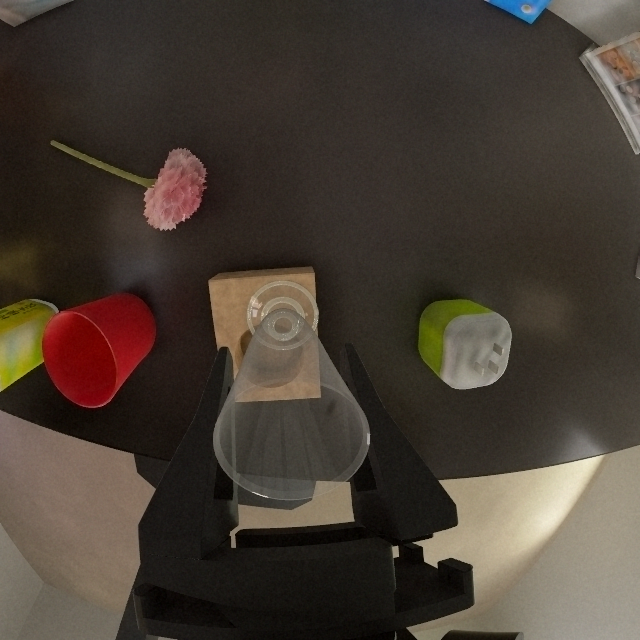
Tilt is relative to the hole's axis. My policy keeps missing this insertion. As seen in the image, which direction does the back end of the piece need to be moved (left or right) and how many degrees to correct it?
Left, 3.2 degrees
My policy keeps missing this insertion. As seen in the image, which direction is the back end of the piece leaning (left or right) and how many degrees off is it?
Right, 3.2 degrees
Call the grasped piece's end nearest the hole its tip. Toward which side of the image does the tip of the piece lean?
Left
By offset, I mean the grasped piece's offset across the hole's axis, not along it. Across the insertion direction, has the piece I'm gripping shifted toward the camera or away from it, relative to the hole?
It has shifted toward the camera.
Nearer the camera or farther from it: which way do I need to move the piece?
Farther from it.
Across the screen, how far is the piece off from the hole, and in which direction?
4.8 mm to the right
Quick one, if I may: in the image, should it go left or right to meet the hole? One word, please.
left
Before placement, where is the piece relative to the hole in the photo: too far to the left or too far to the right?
It's too far to the right.
